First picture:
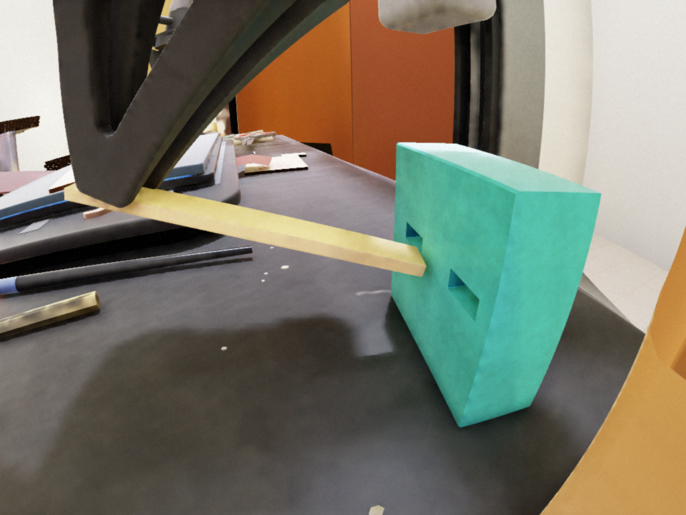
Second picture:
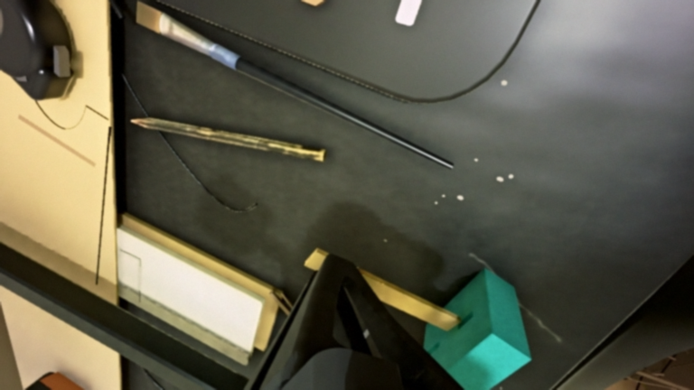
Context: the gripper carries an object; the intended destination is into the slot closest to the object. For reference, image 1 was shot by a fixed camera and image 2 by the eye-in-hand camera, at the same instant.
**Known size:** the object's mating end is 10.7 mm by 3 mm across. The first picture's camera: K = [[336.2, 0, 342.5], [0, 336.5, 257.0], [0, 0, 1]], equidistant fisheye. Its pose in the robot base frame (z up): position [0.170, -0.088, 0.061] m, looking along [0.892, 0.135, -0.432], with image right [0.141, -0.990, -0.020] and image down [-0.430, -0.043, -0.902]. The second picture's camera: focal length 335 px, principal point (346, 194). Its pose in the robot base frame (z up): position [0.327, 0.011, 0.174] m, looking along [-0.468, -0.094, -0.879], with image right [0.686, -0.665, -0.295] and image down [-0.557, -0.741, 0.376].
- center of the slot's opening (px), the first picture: (413, 238)
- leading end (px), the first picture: (420, 261)
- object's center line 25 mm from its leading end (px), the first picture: (320, 238)
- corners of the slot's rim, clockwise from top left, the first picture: (406, 221), (422, 238), (421, 256), (405, 237)
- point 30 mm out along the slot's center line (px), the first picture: (297, 246)
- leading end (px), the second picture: (454, 324)
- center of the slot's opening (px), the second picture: (465, 320)
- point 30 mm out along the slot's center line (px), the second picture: (416, 287)
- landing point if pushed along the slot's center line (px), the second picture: (455, 325)
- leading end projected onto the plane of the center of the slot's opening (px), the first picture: (424, 261)

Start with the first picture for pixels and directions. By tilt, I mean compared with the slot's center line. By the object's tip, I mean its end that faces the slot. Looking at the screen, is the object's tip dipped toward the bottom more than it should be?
Yes

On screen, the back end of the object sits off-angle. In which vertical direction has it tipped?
Up

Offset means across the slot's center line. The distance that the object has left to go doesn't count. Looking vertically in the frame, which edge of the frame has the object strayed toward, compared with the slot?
The bottom edge

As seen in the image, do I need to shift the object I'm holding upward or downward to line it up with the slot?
upward

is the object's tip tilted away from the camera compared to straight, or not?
yes

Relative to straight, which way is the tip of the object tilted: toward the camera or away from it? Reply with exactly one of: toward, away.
away

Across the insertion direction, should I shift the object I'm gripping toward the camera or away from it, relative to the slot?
I should shift it away from the camera.

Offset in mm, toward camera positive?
6.1 mm

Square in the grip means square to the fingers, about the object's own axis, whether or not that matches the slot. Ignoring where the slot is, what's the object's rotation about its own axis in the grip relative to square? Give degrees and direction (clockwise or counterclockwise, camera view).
5° clockwise
